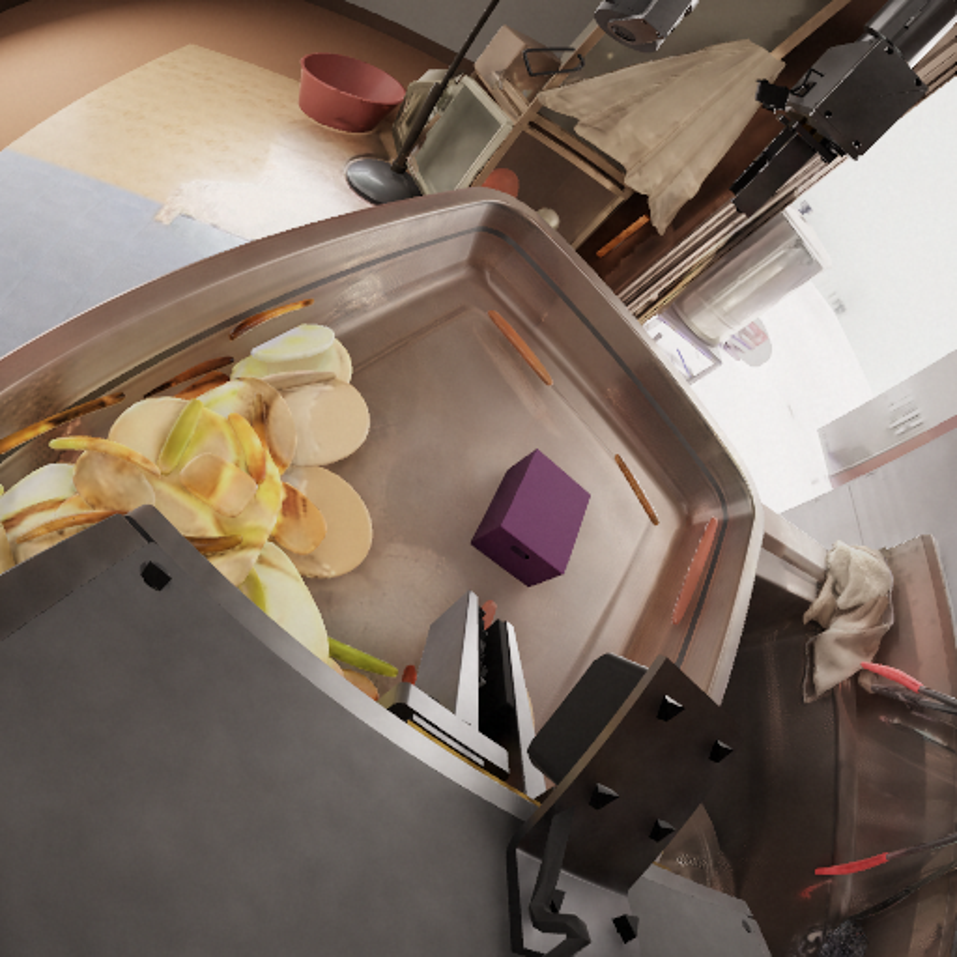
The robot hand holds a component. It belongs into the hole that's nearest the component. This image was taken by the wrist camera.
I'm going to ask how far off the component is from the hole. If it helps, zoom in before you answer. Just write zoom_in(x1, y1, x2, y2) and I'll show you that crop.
zoom_in(400, 490, 590, 680)
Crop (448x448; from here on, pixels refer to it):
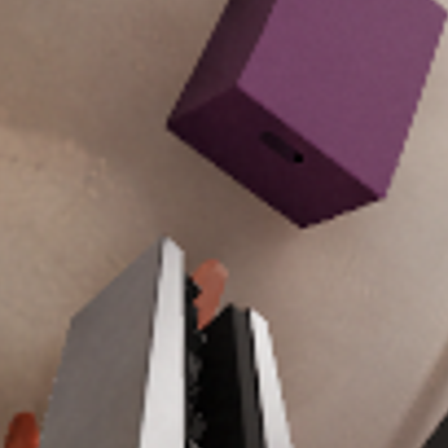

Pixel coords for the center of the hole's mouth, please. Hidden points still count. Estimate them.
x=281, y=147

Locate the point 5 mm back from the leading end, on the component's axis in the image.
x=205, y=287

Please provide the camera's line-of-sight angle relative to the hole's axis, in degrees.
57 degrees

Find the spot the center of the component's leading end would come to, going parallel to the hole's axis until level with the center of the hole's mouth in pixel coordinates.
x=264, y=157

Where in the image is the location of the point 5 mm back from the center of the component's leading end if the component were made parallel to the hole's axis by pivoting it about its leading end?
x=207, y=288

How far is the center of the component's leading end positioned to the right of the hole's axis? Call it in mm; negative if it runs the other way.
-1.8

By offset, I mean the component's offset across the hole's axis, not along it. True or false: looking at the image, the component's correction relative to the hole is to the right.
True

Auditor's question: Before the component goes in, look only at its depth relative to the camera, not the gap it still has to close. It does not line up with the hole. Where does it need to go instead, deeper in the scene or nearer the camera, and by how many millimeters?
Nearer the camera, 4.9 mm

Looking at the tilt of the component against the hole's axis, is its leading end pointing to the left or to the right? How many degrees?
right, 3 degrees
